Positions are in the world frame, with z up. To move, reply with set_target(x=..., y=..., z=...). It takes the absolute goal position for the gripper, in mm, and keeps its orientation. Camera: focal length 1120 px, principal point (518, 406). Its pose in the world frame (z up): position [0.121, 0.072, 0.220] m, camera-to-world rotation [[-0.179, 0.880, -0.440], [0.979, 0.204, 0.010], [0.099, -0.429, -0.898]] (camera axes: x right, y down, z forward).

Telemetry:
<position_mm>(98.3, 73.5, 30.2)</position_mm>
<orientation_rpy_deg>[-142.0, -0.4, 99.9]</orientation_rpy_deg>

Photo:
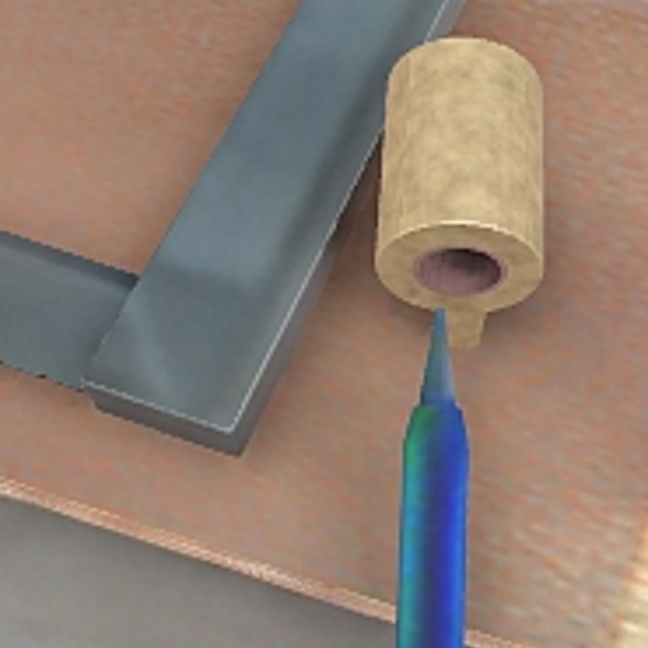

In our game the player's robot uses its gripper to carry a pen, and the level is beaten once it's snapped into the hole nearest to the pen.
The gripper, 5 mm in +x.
set_target(x=103.3, y=73.5, z=30.2)

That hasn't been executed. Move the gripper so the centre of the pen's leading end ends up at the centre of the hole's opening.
set_target(x=87.8, y=75.1, z=27.1)
